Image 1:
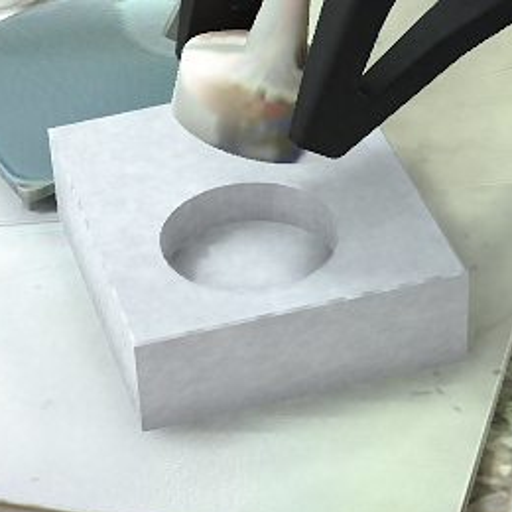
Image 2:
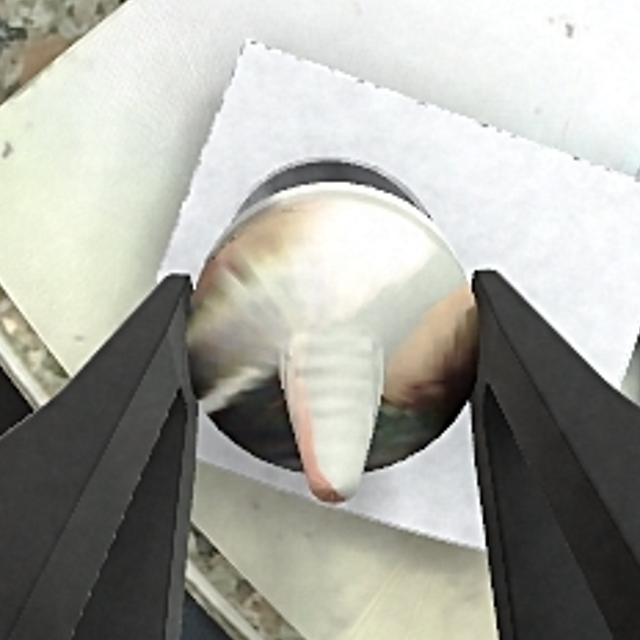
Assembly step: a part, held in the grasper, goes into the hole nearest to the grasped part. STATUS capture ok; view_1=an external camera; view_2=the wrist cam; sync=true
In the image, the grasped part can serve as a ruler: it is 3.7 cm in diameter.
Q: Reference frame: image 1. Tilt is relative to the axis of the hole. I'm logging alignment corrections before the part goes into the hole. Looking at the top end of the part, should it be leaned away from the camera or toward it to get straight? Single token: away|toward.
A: toward
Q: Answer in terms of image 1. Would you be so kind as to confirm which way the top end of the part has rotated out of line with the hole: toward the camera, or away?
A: Away
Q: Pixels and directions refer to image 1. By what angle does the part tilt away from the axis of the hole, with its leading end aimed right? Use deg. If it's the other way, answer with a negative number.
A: -15
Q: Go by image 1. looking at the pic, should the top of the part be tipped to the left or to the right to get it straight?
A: left
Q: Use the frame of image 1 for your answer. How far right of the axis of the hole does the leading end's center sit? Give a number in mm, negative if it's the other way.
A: 3.2
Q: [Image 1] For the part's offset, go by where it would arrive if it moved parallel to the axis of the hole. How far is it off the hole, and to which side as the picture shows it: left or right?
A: 3.2 mm to the right
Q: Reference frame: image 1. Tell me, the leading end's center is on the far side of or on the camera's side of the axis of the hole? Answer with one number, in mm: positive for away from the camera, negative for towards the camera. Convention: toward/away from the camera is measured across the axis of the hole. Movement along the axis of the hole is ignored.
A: 2.3
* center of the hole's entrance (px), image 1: [248, 235]
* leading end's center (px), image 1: [258, 124]
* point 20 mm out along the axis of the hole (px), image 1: [244, 159]
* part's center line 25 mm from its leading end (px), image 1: [284, 14]
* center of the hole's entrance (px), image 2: [329, 270]
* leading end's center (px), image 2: [332, 311]
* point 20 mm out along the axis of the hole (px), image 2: [331, 279]
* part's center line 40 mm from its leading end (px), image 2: [334, 479]
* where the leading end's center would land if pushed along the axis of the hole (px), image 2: [329, 294]
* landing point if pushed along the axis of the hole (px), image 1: [263, 228]
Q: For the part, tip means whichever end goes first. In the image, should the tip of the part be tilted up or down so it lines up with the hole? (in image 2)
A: down
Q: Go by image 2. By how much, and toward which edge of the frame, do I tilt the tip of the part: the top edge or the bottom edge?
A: 18° toward the bottom edge
